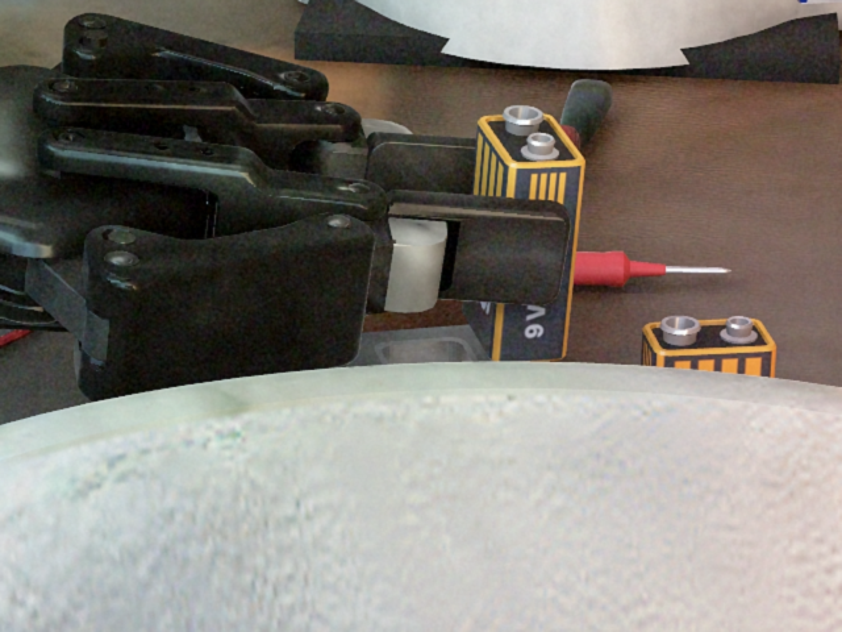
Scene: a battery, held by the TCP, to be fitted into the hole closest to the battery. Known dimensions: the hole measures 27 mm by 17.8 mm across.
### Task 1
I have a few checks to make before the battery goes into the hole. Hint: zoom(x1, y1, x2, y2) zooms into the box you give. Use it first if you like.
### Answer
zoom(310, 90, 730, 510)
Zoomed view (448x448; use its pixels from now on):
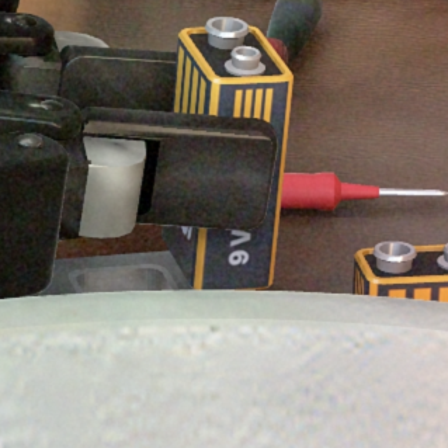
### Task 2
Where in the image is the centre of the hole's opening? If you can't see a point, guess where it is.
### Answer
(131, 296)
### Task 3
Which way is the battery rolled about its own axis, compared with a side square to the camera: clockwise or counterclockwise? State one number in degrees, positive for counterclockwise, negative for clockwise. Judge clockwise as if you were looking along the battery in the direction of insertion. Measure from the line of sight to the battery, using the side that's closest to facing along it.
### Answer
+18.8
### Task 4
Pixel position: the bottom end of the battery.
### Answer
(216, 261)
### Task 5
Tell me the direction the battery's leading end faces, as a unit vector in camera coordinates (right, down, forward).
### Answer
[-0.07, 0.89, 0.45]
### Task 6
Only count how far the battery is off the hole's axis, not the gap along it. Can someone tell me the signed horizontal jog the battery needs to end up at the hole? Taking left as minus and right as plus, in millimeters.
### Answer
-17 mm
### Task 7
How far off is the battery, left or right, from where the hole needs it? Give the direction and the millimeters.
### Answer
17 mm right
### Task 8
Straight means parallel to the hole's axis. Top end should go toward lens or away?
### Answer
away
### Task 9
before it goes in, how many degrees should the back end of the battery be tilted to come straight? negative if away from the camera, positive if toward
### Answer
-3.8°
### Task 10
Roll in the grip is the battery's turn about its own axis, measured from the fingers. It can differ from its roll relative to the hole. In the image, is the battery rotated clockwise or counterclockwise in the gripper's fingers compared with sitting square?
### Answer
counterclockwise
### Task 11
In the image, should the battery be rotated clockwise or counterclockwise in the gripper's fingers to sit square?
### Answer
clockwise
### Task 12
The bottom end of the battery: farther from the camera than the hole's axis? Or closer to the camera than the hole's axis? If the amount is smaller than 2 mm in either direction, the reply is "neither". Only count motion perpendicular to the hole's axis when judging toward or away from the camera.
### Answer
neither
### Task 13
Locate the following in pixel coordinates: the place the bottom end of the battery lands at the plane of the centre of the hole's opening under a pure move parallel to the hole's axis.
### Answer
(215, 296)
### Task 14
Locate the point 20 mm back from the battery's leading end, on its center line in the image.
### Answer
(224, 170)
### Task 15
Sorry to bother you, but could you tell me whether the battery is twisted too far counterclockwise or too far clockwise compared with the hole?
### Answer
Counterclockwise
